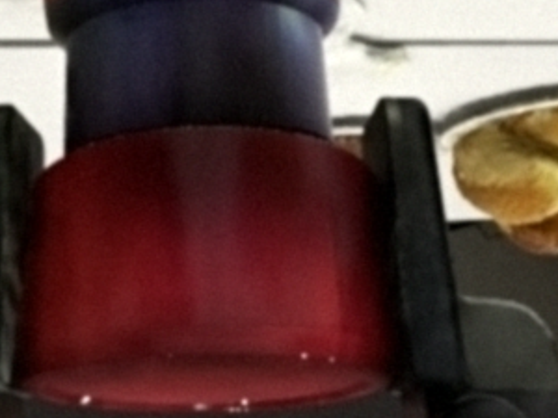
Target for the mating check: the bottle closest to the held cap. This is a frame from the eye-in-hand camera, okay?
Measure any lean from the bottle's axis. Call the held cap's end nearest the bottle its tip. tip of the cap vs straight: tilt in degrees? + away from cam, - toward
+10°
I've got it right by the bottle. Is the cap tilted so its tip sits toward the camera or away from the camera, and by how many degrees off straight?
Tip away from the camera, 10°
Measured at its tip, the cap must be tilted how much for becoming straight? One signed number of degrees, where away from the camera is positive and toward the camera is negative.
-10°
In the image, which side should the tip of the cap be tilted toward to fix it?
Left
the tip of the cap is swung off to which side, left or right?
right
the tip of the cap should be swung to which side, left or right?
left
